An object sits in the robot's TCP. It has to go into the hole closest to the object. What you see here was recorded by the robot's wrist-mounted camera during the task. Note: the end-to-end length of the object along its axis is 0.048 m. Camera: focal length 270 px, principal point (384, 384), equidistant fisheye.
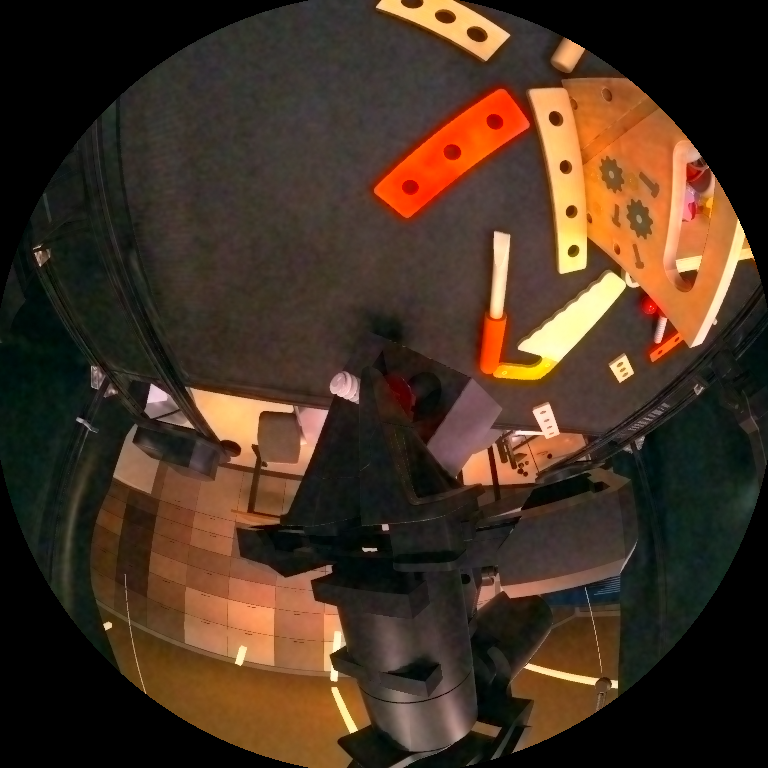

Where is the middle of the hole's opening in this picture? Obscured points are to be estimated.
(418, 396)
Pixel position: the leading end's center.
(396, 408)
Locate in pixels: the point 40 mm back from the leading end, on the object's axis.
(350, 387)
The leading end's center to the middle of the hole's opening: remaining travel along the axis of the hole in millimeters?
13 mm
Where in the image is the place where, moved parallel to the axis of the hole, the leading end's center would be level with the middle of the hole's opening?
(410, 416)
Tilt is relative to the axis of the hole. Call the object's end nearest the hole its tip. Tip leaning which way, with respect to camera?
Away from the camera.
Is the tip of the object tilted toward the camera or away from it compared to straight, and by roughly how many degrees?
Away from the camera, 11.9°
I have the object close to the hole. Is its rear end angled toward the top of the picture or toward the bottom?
Bottom
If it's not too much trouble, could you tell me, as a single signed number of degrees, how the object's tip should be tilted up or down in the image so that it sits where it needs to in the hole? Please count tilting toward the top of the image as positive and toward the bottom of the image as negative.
-2.5°
